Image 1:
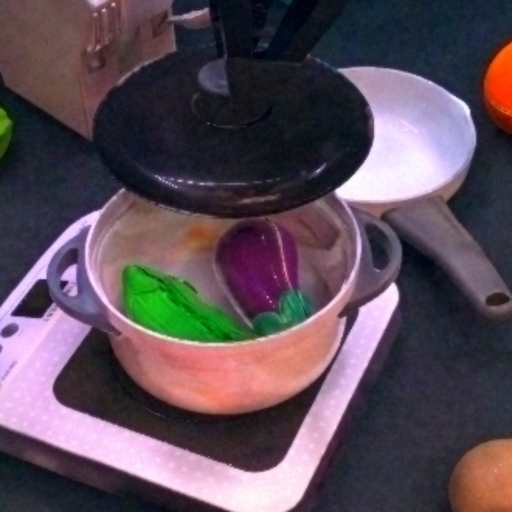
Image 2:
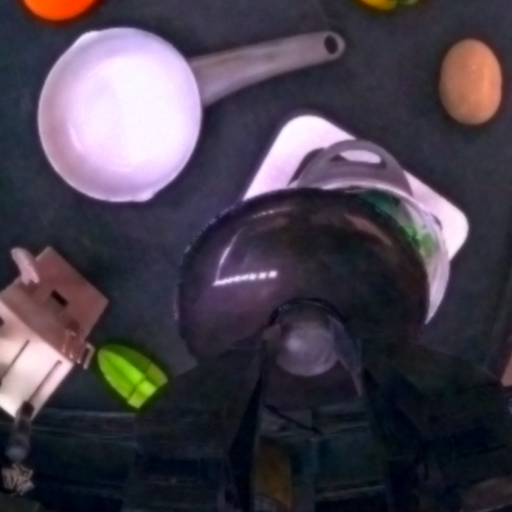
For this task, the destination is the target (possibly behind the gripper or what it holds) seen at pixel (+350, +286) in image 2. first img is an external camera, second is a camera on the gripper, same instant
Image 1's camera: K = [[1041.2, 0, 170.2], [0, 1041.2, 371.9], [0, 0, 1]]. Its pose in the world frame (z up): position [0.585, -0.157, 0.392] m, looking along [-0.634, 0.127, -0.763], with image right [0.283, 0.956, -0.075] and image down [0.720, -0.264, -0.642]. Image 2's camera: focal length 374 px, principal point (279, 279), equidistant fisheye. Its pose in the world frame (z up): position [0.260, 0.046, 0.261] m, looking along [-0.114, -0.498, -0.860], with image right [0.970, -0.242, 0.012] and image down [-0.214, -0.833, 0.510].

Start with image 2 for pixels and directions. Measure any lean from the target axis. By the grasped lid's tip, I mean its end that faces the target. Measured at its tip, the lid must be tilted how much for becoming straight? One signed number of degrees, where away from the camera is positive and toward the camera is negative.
-2°
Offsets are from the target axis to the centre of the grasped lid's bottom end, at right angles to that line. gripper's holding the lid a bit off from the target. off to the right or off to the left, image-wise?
to the left
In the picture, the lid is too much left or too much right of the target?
Too much left
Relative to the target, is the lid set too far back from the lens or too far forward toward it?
Too far forward toward the lens, 14.8 mm.
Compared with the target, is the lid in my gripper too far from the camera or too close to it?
It's too close to the camera.
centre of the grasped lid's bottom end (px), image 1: (231, 129)
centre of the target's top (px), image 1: (221, 242)
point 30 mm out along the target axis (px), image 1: (218, 186)
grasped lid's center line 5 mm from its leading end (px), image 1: (231, 119)
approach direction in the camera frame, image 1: [0.08, 0.64, 0.76]
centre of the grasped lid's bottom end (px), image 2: (302, 313)
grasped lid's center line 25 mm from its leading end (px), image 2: (305, 349)
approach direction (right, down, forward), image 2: [-0.01, -0.51, 0.86]
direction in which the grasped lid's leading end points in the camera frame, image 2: [0.01, -0.48, 0.88]
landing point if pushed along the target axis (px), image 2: (298, 273)
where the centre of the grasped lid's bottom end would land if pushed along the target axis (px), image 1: (234, 196)
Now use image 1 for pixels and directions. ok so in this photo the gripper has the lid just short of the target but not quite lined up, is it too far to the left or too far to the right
too far to the right
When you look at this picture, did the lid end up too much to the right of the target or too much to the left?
right
